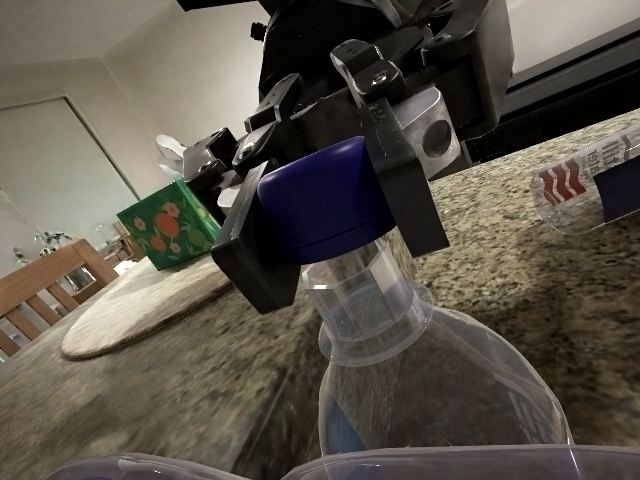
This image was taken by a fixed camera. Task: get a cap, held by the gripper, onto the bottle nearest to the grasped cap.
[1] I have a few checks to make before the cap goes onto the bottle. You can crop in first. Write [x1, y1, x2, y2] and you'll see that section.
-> [210, 90, 430, 310]
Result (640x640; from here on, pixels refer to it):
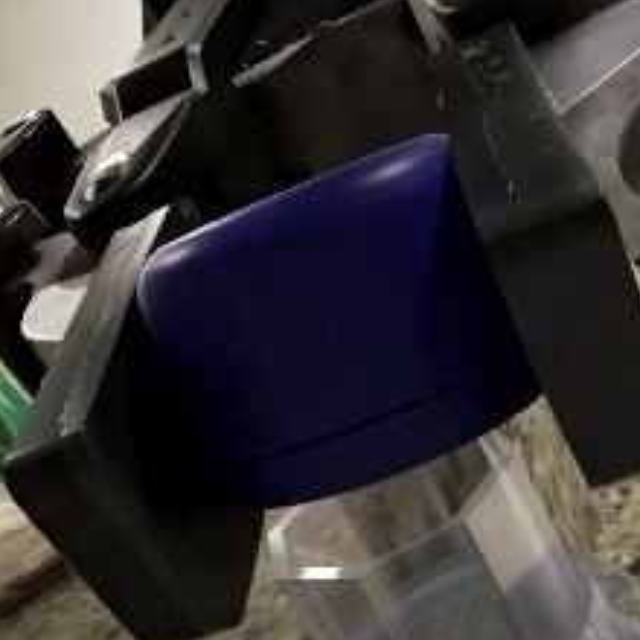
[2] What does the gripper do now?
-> Tilt the cap's rear end 6 deg to the left and 8 deg nearer to the camera, pivoting on its leading end. Move the cap 3.0 mm to the left and 1.5 mm further from the camera. Then push it straight on.
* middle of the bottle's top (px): (384, 495)
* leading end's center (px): (389, 429)
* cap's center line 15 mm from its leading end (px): (320, 258)
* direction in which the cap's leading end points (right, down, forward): [0.38, 0.90, 0.20]
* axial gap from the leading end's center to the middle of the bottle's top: 5.7 mm
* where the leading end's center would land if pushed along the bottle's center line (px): (418, 485)
